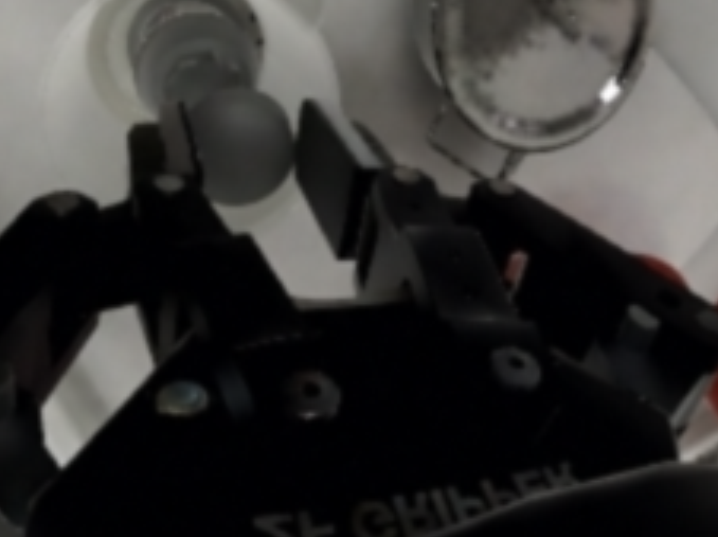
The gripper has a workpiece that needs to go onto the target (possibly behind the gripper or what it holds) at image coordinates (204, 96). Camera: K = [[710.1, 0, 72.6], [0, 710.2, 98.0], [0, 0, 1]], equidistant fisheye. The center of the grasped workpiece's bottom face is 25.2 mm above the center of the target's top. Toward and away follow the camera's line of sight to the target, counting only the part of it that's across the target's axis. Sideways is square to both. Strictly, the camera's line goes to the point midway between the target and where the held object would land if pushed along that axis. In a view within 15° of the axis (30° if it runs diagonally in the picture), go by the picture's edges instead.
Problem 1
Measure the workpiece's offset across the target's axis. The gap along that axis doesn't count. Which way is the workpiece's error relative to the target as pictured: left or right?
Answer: Right

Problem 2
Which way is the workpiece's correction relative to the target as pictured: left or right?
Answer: Left

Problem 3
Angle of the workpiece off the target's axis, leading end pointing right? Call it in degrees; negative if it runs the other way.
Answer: -1

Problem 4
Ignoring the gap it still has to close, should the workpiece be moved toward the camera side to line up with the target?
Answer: Yes

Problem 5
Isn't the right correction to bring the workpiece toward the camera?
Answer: Yes

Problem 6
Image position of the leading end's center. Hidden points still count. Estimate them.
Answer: (234, 143)

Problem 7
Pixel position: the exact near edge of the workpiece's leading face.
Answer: (216, 91)

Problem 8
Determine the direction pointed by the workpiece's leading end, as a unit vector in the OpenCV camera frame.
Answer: [0.02, -0.39, 0.92]

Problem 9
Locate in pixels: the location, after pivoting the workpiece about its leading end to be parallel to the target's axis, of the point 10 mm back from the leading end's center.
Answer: (239, 158)

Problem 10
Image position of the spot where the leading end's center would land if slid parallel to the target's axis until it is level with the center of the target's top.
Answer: (222, 111)
